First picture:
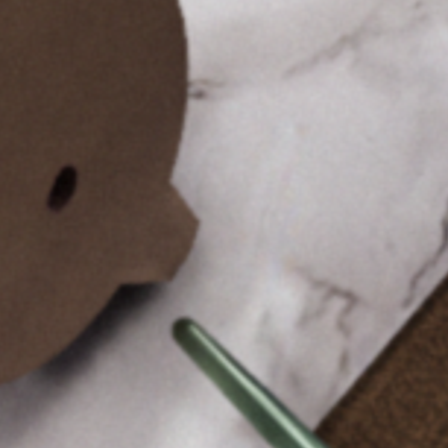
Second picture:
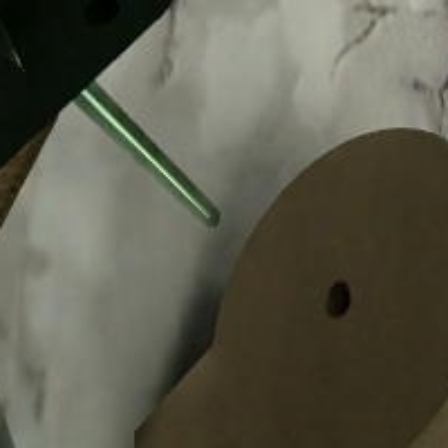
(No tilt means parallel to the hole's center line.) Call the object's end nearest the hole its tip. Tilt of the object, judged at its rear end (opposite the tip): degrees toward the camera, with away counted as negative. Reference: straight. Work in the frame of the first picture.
4.6°
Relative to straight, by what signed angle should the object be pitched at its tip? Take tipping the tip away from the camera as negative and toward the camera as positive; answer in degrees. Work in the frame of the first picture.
+4.6°
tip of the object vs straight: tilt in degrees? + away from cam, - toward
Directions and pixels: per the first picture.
+4.6°
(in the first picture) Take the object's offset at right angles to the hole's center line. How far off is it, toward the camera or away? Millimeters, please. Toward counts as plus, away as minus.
-3.8 mm
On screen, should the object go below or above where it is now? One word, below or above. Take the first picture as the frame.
above
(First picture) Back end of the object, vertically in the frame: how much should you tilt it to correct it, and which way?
14.7°, up
